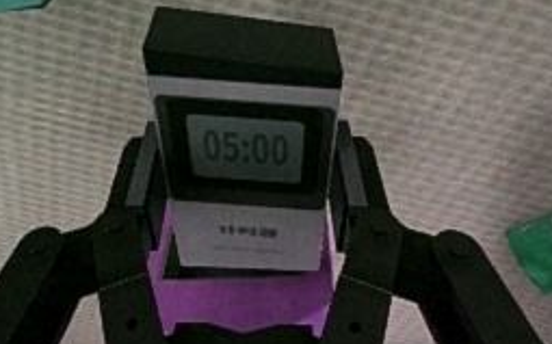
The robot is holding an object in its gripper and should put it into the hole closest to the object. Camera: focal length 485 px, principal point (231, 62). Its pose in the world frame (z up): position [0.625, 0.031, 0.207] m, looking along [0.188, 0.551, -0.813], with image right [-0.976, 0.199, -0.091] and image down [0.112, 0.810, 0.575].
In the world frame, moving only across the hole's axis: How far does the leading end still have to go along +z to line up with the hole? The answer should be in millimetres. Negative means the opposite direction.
-7.1
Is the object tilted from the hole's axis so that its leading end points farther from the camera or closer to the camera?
Farther
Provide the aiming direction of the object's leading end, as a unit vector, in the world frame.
[0.20, 0.98, -0.02]
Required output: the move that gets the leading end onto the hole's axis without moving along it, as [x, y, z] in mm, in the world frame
[11.0, 0.0, -7.1]
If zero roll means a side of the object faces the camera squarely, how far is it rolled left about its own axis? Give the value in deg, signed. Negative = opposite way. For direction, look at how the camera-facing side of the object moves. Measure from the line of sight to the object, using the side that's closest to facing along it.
-1
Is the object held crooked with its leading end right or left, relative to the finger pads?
Left
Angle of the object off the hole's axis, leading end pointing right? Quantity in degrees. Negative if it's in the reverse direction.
-11
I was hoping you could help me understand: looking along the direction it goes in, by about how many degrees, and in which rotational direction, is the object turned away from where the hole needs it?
2° counterclockwise
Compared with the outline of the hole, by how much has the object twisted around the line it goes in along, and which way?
Anticlockwise, 2°.
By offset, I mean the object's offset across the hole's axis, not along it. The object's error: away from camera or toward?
Toward the camera.
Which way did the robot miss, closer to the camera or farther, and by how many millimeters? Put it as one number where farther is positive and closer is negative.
-10.4 mm
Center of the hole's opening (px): (231, 249)
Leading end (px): (249, 243)
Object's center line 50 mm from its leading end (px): (252, 160)
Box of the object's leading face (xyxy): [180, 218, 318, 271]
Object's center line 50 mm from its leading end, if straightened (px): (223, 157)
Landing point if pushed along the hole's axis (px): (255, 263)
